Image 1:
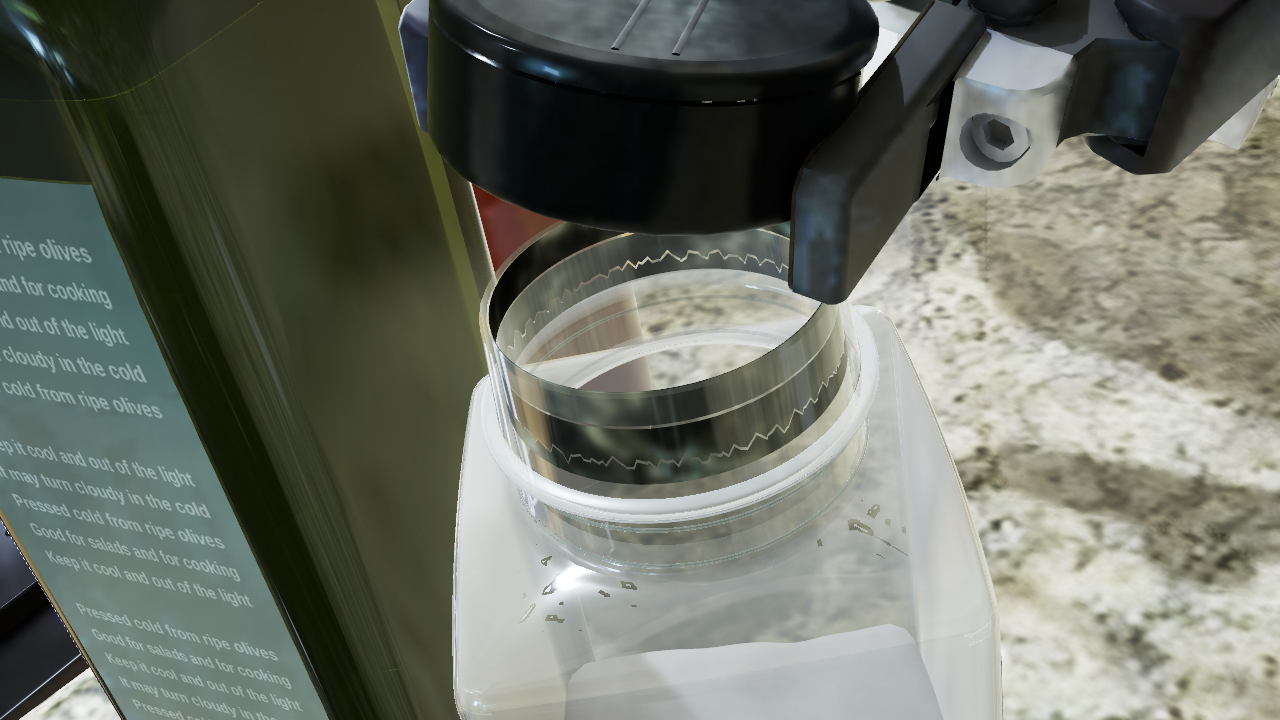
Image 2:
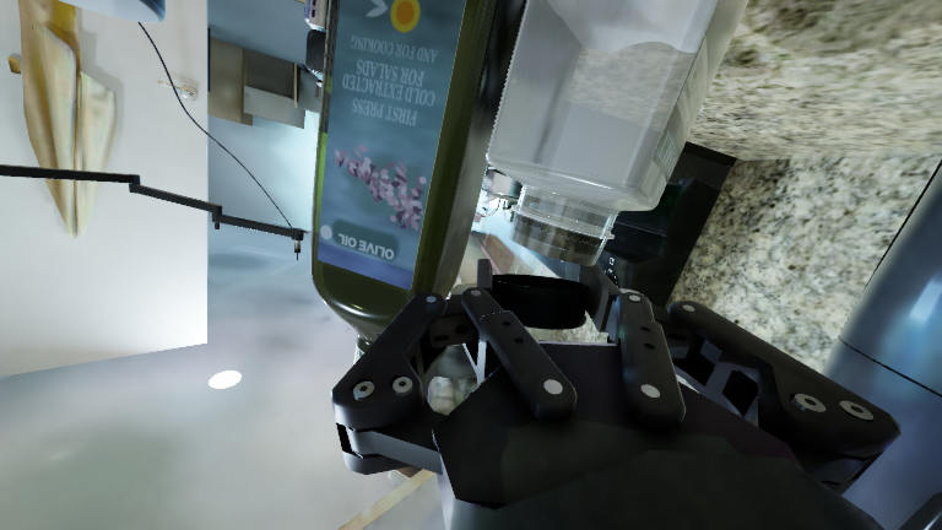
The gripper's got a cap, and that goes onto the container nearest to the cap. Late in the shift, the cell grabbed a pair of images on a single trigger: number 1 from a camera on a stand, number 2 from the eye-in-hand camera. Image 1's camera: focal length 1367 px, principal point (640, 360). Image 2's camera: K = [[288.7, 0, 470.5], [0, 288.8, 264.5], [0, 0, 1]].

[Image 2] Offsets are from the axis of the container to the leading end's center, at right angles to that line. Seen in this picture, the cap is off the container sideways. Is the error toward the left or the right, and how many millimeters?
Toward the left, 1.7 mm
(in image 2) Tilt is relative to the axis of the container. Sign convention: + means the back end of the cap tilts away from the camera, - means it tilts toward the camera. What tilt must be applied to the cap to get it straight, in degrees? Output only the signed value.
+8
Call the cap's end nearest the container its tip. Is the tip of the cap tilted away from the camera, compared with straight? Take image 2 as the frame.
Yes
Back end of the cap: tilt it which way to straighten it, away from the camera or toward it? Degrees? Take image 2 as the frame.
Away from the camera, 8°
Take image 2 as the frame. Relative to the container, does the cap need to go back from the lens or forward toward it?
Back from the lens, 7.6 mm.
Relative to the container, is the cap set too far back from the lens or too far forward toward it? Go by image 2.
Too far forward toward the lens, 7.6 mm.
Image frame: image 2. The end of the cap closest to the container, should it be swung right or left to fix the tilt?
It should be swung right.
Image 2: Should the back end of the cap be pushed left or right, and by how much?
Left, 13°
